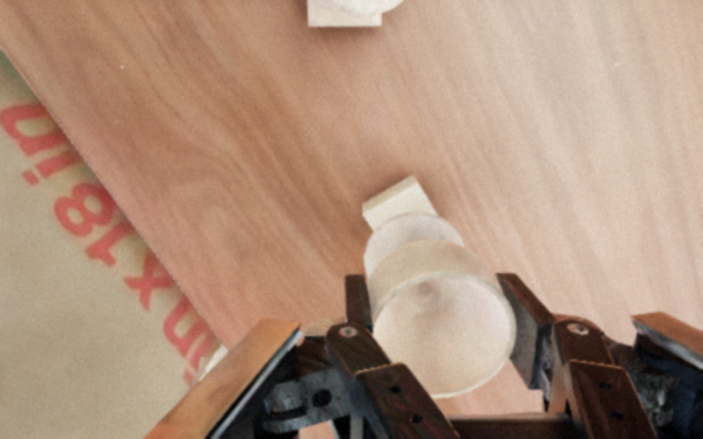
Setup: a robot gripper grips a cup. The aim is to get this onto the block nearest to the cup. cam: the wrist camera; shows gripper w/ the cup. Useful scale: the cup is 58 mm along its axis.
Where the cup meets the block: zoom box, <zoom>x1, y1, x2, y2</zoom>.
<zoom>260, 110, 520, 370</zoom>
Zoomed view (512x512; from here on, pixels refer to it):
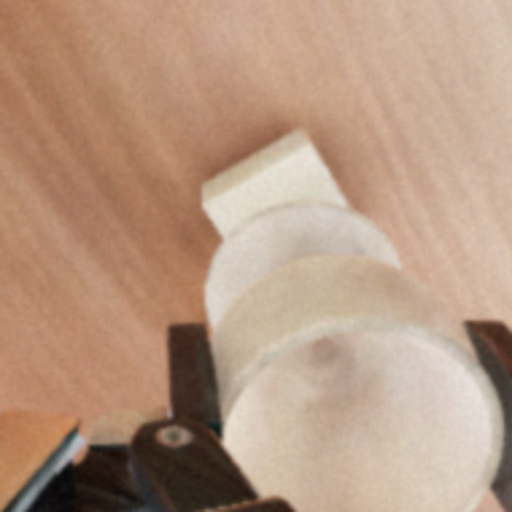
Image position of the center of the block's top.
(285, 224)
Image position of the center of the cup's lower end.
(302, 288)
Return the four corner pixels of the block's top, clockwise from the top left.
(199, 206), (309, 142), (368, 243), (262, 301)
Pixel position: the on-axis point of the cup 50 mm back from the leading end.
(348, 423)
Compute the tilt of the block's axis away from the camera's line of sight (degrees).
23.1°
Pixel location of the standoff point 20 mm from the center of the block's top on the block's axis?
(294, 259)
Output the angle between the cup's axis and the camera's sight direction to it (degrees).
27.6°
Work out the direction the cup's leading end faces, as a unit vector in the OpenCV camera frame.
[-0.03, -0.37, 0.93]
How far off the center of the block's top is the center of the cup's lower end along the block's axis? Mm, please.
24.8 mm
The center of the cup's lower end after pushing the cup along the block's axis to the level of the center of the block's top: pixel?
(289, 242)
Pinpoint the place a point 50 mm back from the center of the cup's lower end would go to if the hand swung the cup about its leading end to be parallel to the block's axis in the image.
(340, 423)
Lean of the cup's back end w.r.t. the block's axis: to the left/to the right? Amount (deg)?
right, 1.4°
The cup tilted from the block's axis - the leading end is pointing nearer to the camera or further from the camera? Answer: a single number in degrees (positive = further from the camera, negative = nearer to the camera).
-0.4
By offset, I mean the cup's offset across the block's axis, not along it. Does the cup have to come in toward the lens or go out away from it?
in
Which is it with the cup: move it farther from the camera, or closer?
Move it closer to the camera, 4.6 mm.
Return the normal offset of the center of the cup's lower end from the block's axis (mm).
4.6 mm
